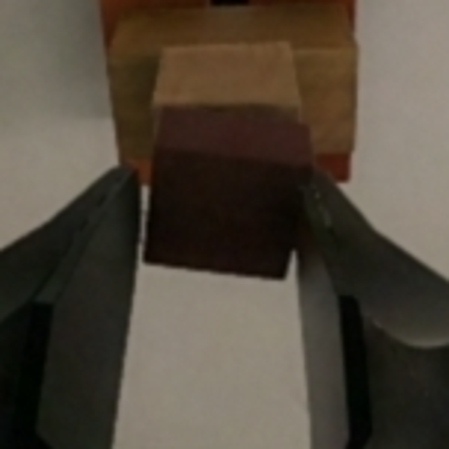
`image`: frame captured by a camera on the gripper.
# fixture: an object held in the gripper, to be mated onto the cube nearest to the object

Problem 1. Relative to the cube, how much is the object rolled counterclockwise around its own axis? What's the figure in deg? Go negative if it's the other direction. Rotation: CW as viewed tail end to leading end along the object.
-11
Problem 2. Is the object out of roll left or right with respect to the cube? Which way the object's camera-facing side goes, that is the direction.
right
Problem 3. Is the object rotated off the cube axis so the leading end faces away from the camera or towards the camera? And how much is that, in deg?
3° towards
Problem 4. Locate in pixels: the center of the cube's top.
(228, 167)
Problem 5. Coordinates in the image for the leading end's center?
(225, 173)
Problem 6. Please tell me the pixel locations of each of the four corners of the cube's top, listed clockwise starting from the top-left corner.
(150, 106), (301, 100), (300, 222), (163, 226)
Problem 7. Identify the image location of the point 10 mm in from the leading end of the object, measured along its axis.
(224, 204)
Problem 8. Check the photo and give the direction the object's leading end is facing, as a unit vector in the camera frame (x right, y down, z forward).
[0.04, -0.52, 0.85]
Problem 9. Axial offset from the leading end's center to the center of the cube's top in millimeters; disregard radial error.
2 mm
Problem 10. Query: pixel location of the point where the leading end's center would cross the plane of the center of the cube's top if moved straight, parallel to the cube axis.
(226, 167)
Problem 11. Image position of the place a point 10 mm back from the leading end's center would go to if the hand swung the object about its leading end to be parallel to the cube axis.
(225, 202)
